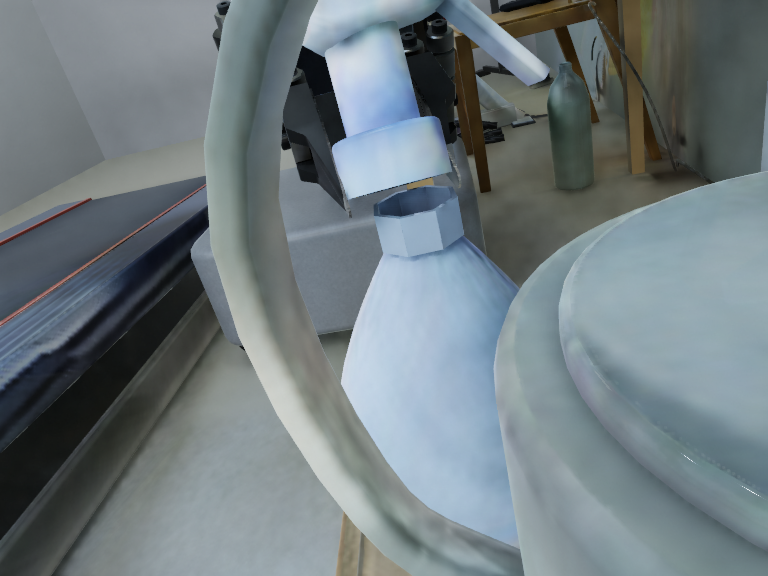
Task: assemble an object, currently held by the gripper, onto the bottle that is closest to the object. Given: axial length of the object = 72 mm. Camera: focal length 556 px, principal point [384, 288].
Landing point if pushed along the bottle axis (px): [403, 206]
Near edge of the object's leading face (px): [397, 185]
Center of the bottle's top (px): [413, 200]

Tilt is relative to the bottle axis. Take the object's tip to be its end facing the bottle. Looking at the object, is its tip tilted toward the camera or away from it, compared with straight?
toward

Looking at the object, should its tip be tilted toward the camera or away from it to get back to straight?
away
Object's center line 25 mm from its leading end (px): [376, 100]
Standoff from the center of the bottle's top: 6.4 mm

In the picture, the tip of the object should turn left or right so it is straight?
left
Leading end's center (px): [398, 186]
